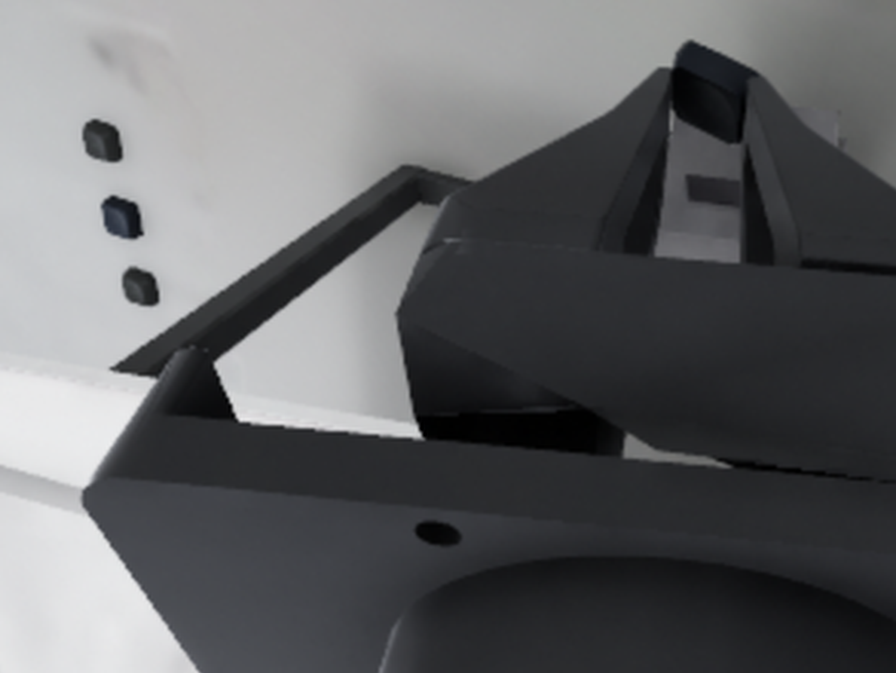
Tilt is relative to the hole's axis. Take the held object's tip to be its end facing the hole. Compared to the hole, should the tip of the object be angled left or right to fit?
Right.
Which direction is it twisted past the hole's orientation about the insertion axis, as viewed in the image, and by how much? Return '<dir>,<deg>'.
clockwise,23
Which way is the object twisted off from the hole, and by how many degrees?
Clockwise, 23°
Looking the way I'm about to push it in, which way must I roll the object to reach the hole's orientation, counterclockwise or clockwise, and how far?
Counterclockwise, 23°.
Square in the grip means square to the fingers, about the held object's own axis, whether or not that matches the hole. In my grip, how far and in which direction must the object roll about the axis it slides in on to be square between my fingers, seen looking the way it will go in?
29° counterclockwise
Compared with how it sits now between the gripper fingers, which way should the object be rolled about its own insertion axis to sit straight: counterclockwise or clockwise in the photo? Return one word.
counterclockwise
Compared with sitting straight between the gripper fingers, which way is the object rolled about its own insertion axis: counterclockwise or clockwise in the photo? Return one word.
clockwise
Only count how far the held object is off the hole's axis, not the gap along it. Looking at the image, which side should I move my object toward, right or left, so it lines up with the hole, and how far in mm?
Right, 2 mm
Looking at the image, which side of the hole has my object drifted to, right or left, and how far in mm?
Left, 2 mm
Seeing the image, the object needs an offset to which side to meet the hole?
The right
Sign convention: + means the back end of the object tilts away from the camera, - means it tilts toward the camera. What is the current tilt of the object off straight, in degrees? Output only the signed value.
+4
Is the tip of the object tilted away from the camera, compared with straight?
No
